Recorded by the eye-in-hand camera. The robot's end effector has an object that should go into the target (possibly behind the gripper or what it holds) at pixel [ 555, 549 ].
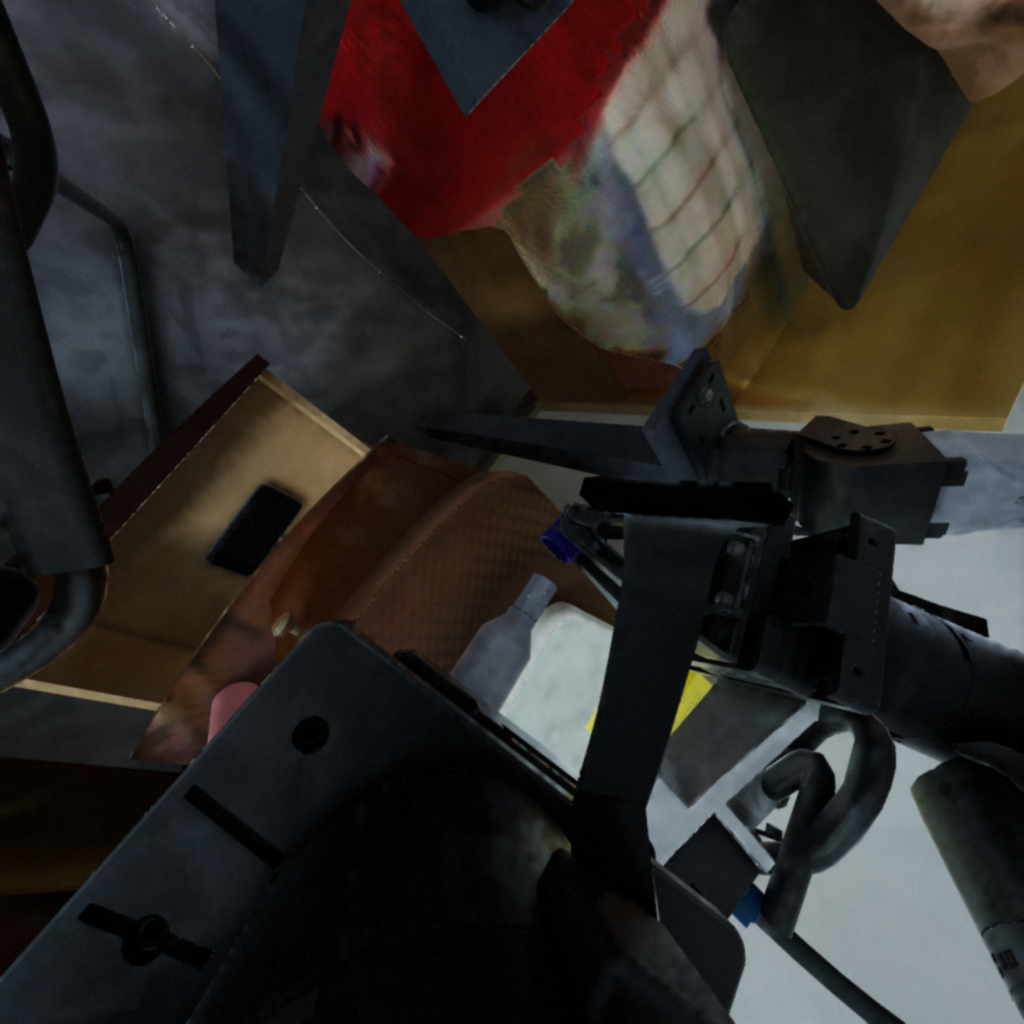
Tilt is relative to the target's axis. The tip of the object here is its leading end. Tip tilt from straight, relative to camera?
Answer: 4° away from the camera.
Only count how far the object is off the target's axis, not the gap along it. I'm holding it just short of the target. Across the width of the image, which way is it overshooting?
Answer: To the right.
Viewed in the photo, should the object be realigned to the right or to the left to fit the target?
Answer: Left
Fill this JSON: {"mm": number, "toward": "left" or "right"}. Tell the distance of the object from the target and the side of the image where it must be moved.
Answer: {"mm": 6.6, "toward": "left"}
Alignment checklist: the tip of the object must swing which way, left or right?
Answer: right
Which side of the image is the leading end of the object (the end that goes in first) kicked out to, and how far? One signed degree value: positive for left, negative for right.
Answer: 10°
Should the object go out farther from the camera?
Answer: No
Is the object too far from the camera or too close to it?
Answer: Too far from the camera, by 14.1 mm.
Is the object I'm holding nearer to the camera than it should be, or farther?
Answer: It's farther than it should be.
